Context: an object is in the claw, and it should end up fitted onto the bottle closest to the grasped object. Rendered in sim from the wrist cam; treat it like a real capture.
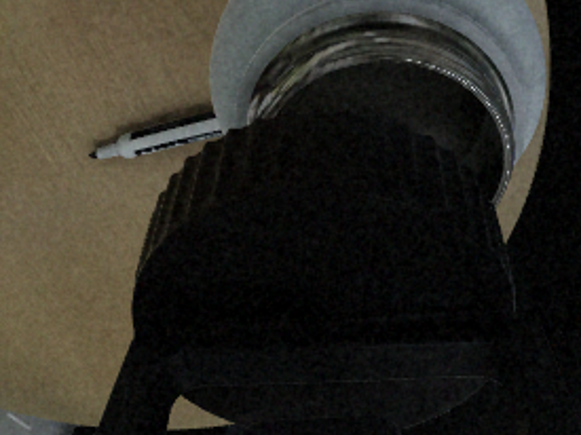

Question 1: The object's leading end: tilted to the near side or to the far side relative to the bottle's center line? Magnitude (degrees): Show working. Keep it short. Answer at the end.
Leading end at (325,261)
30 mm back along its center line: (322,389)
If it were straight, that would be at (319,390)
The difference has a component of 1.5 px to the near side
At about 3.33 px/mm, that's 1.5 / 3.33 = 0.5 mm
Its tail end leans asin(0.5 / 30) = 1° that way, so its leading end points to the far side
So: 1° to the far side

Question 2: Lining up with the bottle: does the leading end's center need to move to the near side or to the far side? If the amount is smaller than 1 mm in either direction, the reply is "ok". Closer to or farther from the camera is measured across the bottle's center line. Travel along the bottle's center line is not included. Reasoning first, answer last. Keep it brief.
Leading end at (325,261), bottle at (383,171)
Gap along the axis ≈ 25.3 mm
Pushed straight on, it lands at (328,181)
Its miss has a component of 10.4 px to the far side
Scale that way ≈ 3.55 px/mm
Offset = 10.4 / 3.55 = 2.9 mm
So: Near side

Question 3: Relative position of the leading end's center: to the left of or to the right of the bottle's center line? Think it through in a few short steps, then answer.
Leading end at (325,261), bottle at (383,171)
Gap along the axis ≈ 25.3 mm
Pushed straight on, it lands at (328,181)
Its miss has a component of 55.0 px left
Scale that way ≈ 4.52 px/mm
Offset = 55.0 / 4.52 = 12.2 mm
So: Left
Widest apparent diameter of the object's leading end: 350 px
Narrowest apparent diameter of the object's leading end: 257 px
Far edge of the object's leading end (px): (330,366)
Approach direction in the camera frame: [0.04, -0.81, 0.59]
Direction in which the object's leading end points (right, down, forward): [0.02, -0.80, 0.60]
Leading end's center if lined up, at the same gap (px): (388,250)
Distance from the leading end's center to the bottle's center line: 12.5 mm
